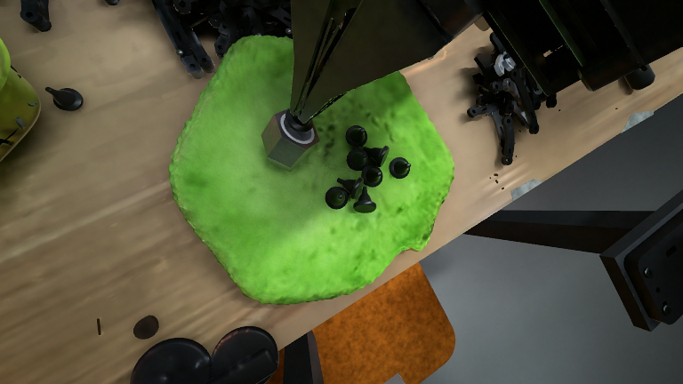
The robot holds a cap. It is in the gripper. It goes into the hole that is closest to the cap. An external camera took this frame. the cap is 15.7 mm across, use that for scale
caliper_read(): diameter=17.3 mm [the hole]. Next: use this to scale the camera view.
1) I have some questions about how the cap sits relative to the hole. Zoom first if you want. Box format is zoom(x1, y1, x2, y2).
zoom(230, 60, 330, 160)
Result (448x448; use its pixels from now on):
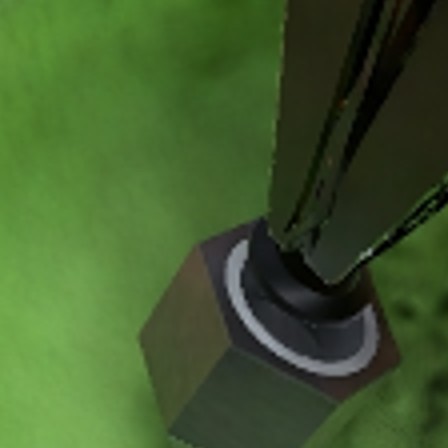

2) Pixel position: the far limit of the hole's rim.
(331, 269)

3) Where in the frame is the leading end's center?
(304, 277)

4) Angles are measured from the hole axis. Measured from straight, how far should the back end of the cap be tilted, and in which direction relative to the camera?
5°, away from the camera

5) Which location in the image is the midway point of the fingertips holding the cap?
(339, 218)

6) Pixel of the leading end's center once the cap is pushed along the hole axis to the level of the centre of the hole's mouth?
(294, 291)

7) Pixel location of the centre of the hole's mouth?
(305, 303)

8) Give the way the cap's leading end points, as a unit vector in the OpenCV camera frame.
[-0.55, 0.39, 0.74]

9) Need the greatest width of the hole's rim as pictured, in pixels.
147

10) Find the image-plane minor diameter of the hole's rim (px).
90

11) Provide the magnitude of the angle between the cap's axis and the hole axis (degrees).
5
